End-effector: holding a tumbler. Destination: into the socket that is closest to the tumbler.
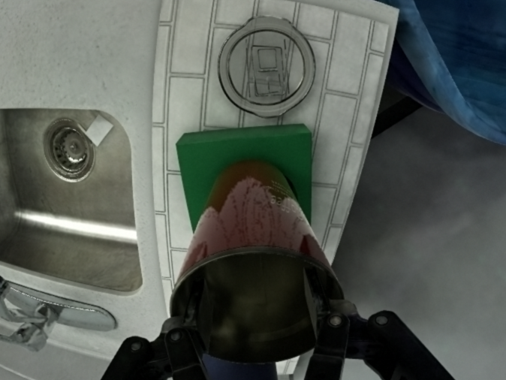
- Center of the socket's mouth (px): (258, 204)
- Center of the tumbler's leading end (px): (250, 195)
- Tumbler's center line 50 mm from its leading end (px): (252, 224)
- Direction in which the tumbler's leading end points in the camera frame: [-0.11, -0.41, 0.90]
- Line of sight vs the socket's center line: 28°
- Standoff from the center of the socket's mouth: 3 mm
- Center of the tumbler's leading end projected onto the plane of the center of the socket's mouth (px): (250, 193)
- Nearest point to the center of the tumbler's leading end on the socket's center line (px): (258, 206)
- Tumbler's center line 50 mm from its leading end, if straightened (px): (252, 224)
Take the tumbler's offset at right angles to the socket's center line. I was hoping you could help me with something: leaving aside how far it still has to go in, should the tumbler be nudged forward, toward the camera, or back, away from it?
back
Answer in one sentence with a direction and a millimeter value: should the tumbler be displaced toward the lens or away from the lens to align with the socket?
It should be displaced 12 mm away from the lens.
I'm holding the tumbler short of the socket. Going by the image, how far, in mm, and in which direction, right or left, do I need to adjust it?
6 mm, right
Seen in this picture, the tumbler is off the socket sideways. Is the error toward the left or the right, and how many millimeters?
Toward the left, 6 mm
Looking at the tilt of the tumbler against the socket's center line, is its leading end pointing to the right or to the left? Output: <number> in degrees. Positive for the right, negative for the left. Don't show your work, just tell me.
0
